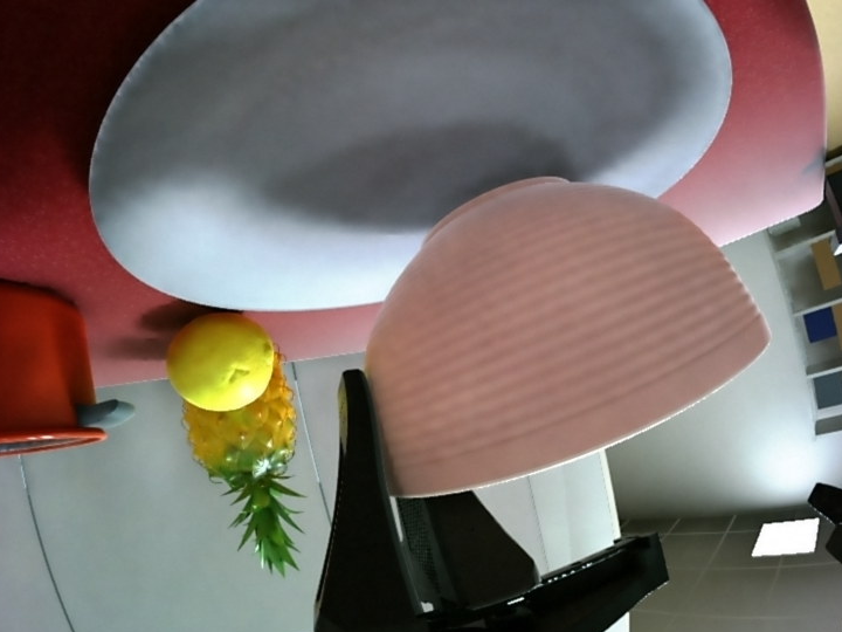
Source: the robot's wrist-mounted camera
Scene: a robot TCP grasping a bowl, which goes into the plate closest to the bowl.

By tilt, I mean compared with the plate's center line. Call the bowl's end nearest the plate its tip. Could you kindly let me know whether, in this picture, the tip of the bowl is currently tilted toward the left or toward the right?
The tip is tilted toward the left.

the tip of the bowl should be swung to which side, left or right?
right

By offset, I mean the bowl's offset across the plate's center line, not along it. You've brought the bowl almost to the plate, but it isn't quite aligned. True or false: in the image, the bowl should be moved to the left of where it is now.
True

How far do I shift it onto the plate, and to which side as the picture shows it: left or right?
22.1 mm to the left

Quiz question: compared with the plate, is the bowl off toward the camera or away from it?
Away from it

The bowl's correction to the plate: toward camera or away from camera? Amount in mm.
Toward camera, 14.6 mm.

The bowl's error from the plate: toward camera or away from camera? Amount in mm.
Away from camera, 14.6 mm.
